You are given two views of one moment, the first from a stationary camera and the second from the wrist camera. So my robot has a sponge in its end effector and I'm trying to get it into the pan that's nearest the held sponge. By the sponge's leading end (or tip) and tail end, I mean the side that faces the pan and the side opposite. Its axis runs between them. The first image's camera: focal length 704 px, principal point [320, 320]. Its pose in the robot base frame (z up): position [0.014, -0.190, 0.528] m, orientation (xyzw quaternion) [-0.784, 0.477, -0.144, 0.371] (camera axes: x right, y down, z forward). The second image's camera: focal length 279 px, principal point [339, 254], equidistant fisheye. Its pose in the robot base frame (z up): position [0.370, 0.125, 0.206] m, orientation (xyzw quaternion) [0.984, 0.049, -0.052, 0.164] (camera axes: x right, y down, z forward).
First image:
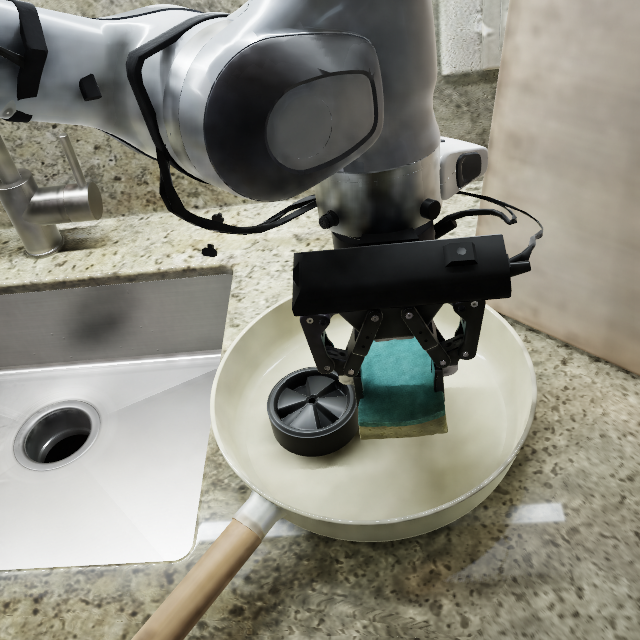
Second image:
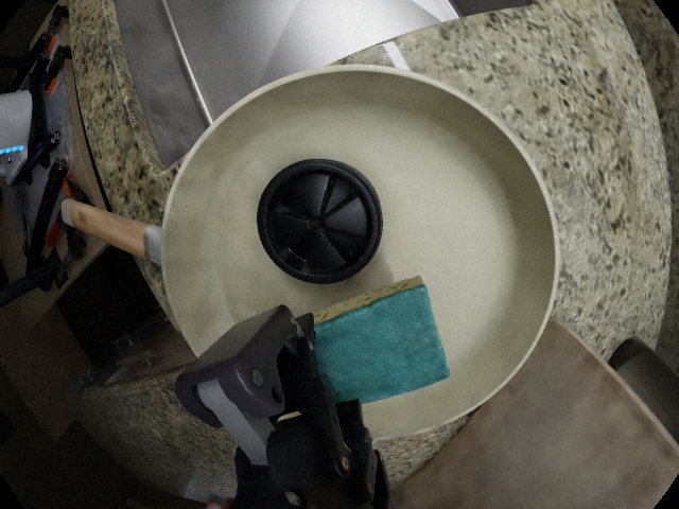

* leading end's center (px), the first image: [398, 384]
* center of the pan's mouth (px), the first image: [368, 379]
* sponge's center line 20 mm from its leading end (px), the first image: [397, 369]
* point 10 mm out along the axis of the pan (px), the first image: [367, 371]
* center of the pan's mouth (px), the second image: [350, 310]
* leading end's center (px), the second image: [350, 348]
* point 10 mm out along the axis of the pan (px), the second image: [349, 318]
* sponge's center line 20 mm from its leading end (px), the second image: [348, 367]
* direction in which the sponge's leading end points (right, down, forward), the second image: [0.12, -0.31, 0.94]
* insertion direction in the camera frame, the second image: [0.12, -0.32, 0.94]
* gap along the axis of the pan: 2.4 mm
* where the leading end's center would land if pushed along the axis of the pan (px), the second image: [351, 346]
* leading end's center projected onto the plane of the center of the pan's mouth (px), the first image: [399, 386]
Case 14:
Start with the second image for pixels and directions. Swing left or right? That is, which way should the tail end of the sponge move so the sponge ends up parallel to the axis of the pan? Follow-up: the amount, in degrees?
right, 0.2°
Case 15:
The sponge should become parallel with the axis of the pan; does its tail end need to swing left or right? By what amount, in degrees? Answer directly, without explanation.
right, 0.2°
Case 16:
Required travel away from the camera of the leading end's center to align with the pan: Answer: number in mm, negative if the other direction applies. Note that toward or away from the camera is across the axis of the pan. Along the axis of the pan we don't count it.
-28.2
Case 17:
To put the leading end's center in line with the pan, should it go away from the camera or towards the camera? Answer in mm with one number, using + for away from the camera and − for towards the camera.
-28.2
